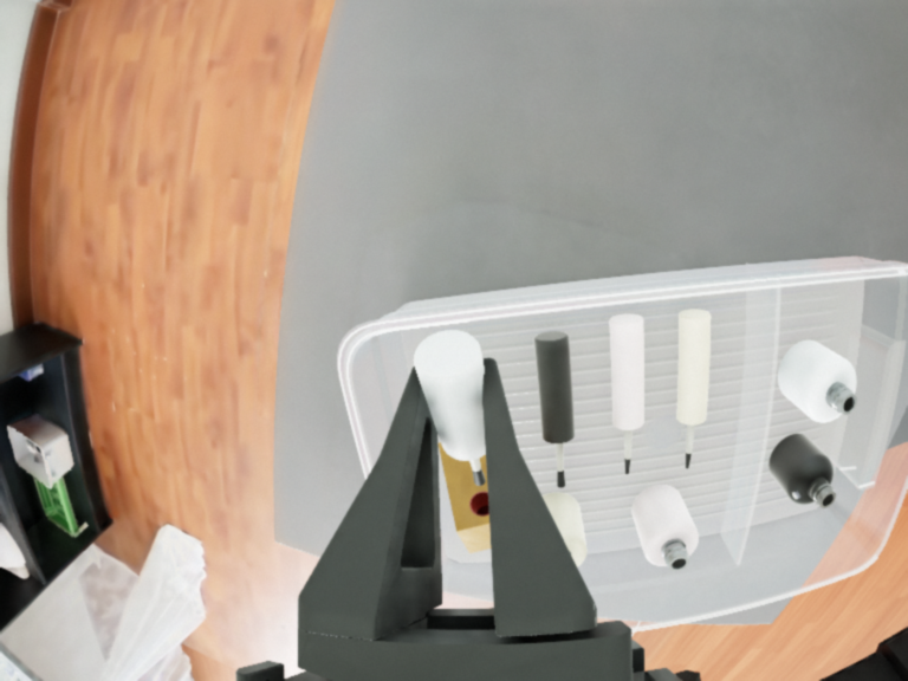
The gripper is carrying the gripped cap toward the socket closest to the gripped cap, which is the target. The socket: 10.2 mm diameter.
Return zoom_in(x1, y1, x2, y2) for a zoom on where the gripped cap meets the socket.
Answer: zoom_in(430, 430, 550, 550)
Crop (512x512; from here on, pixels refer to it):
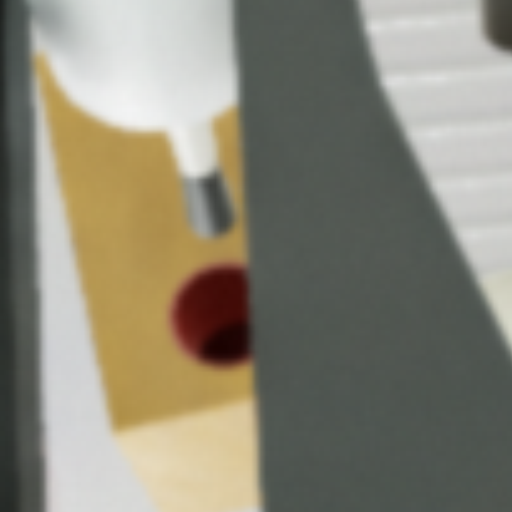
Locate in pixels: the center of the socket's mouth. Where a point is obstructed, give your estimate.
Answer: (225, 314)
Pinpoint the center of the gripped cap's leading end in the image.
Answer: (212, 217)
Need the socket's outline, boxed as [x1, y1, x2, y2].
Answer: [173, 266, 278, 362]
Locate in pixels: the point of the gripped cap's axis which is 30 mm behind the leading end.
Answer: (165, 36)
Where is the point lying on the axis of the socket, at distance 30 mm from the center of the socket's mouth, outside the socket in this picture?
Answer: (182, 190)
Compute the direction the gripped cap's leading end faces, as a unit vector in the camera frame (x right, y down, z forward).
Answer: [0.17, 0.71, 0.68]
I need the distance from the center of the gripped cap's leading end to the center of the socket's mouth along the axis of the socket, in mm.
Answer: 17.5 mm
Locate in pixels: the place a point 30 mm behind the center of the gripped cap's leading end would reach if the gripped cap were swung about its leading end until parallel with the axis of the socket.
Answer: (162, 65)
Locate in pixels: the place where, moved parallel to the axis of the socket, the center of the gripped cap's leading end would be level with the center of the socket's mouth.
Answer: (235, 286)
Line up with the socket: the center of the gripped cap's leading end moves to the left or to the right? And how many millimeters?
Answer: left, 1.8 mm
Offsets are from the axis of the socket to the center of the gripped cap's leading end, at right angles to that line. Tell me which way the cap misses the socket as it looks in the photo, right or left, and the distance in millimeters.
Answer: Right, 1.8 millimeters
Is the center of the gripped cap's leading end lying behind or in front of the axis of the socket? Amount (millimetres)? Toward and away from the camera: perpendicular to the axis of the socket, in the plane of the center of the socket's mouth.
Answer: behind, 2.5 mm
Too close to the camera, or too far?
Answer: Too far.
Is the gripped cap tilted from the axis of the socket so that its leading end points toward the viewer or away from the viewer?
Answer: toward
